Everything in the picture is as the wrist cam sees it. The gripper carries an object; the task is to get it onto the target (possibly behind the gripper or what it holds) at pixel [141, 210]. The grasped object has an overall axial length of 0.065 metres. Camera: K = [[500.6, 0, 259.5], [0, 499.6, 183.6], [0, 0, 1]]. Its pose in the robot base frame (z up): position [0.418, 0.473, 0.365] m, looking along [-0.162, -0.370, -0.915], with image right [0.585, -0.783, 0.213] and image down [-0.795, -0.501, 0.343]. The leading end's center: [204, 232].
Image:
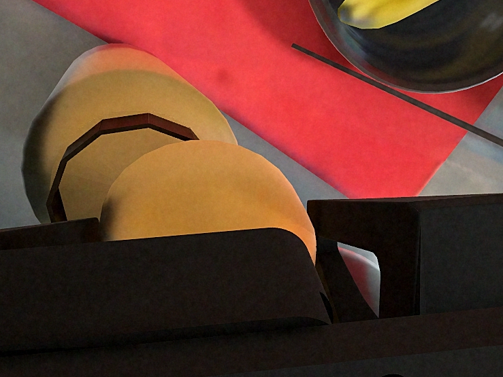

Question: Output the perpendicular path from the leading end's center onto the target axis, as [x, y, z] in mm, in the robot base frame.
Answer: [-7.4, 17.6, 0.0]
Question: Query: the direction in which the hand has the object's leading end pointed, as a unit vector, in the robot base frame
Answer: [0.16, 0.01, -0.99]
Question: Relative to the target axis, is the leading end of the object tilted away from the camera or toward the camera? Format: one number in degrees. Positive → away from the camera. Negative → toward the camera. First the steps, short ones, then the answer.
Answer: Leading end at [204, 232]
10 mm back along its center line: [205, 251]
If it were straight, that would be at [208, 247]
The difference has a component of 4.1 px away from the camera
At about 3.09 px/mm, that's 4.1 / 3.09 = 1.3 mm
Its rear end leans asin(1.3 / 10) = 7° that way, so its leading end points toward the camera
Answer: -7
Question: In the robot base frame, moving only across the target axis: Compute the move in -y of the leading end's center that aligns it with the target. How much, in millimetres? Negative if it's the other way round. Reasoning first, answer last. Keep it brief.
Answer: Move right ≈ -18.3 mm, along [0.64, -0.77, 0.00]
Move away from the camera ≈ -5.6 mm, along [-0.77, -0.64, 0.00]
y: -18.3 × -0.77 + -5.6 × -0.64 = 17.7 mm
Answer: -17.7
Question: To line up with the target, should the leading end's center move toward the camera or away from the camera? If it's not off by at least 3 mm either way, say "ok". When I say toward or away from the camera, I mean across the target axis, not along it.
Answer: Toward
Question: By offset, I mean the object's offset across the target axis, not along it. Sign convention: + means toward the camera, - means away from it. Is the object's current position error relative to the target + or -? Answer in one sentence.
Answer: The error is -.
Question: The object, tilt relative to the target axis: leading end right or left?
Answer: Right
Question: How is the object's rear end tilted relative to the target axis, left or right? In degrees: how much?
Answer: Left, 5°
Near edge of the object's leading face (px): [194, 138]
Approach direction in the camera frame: [-0.21, -0.34, 0.91]
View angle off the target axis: 23°
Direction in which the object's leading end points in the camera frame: [-0.13, -0.47, 0.87]
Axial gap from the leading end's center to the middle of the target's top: 10.5 mm
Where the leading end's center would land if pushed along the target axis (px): [200, 218]
